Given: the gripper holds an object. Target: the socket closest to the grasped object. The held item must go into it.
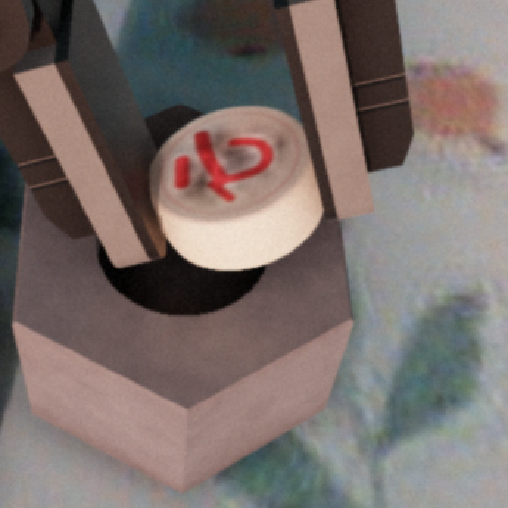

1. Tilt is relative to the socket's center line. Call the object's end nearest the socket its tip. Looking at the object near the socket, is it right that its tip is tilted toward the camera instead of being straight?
Yes
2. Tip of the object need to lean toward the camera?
No
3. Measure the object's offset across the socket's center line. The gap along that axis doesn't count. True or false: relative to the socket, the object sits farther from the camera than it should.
True
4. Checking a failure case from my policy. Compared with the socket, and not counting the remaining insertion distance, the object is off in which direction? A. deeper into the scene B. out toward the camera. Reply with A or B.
A
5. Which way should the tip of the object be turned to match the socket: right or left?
Left
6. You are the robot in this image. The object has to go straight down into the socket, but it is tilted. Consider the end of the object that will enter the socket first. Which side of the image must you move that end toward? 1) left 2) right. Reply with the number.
1
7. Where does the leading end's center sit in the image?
(245, 209)
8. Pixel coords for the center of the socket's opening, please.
(183, 239)
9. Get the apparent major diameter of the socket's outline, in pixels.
174 px
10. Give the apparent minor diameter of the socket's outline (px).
143 px
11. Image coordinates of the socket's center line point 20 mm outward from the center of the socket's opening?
(187, 155)
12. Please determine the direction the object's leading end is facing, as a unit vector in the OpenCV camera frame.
[0.24, 0.67, 0.70]
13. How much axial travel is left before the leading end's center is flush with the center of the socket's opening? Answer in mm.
5.0 mm
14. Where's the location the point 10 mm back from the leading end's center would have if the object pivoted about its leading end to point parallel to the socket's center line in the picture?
(250, 167)
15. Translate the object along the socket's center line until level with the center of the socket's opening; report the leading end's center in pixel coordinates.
(242, 228)
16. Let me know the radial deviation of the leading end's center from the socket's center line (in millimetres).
9.3 mm
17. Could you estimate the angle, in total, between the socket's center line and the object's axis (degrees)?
19 deg
